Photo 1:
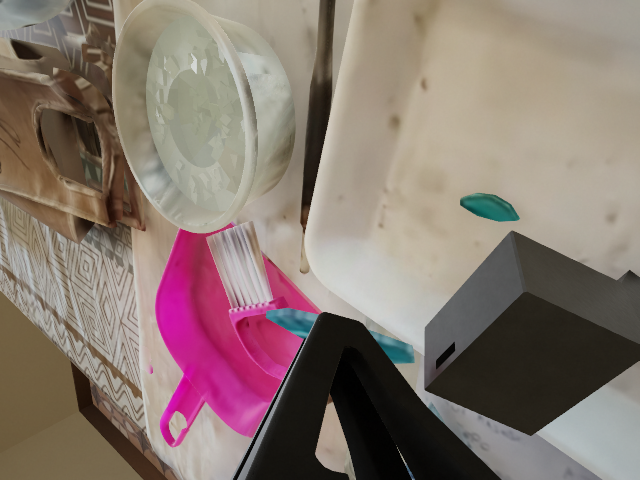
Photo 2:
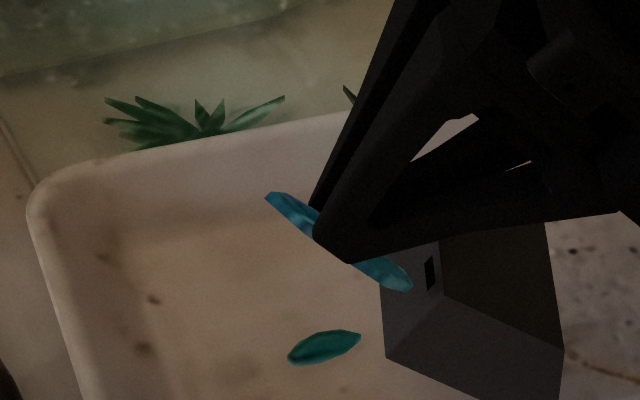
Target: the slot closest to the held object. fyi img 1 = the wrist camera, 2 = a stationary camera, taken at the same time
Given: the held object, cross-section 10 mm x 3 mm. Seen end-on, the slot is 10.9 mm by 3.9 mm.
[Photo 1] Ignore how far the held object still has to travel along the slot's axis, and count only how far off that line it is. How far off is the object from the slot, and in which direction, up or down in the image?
4.5 mm down

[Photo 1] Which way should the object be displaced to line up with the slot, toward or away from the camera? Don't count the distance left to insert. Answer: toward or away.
toward

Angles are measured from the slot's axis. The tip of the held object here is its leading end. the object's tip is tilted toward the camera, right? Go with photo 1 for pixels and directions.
no

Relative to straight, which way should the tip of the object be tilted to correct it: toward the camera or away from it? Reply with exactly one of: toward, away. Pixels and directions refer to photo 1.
toward

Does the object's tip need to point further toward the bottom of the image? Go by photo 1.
Yes

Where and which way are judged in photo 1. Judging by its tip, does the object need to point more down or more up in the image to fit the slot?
down

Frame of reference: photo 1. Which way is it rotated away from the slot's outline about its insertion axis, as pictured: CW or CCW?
CCW

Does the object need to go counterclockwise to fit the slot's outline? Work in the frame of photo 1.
No

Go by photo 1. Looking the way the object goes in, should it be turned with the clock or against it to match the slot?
With it
